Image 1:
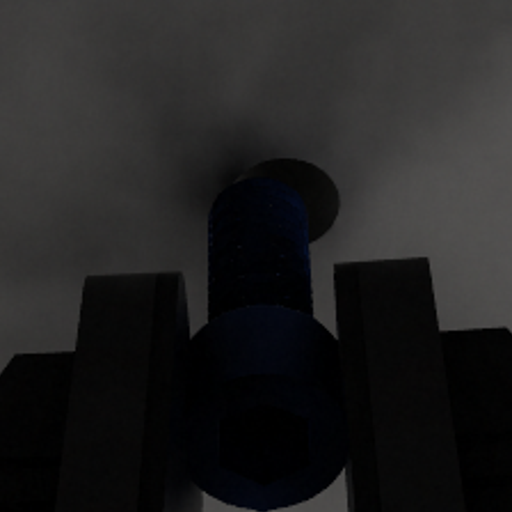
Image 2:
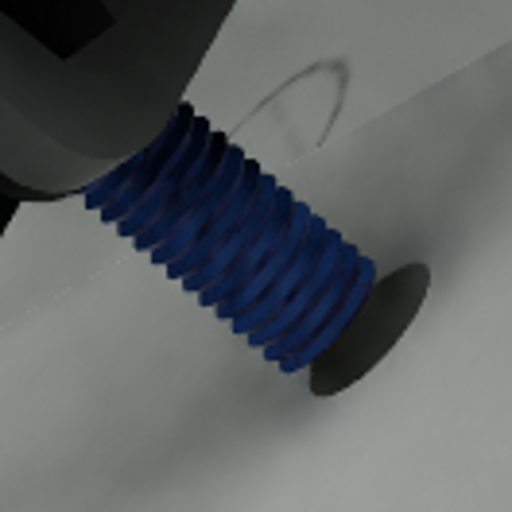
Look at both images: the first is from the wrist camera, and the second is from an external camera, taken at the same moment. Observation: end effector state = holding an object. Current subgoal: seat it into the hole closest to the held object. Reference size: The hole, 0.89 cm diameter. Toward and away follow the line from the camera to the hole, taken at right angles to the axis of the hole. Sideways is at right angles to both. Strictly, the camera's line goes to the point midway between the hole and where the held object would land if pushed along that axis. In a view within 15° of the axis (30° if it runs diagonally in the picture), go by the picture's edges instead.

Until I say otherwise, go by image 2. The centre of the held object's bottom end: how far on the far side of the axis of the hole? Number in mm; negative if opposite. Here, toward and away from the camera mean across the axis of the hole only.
2.0

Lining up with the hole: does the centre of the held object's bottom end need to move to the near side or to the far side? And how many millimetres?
Near side, 2.0 mm

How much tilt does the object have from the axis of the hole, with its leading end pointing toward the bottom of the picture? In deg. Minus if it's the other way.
2

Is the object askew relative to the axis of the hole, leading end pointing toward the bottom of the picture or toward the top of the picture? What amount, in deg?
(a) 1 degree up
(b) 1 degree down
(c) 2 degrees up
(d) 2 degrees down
d
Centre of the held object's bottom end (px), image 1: [257, 214]
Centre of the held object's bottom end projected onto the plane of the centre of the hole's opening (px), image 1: [257, 203]
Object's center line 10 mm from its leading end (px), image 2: [200, 209]
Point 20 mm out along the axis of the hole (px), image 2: [102, 118]
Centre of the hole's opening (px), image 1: [283, 205]
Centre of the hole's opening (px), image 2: [367, 328]
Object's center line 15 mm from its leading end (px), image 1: [261, 329]
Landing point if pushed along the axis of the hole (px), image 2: [347, 333]
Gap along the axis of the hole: 1.5 mm
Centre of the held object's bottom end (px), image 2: [328, 318]

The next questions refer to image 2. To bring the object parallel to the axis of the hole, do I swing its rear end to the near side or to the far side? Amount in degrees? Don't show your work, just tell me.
Near side, 2 degrees
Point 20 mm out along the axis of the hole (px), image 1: [295, 371]
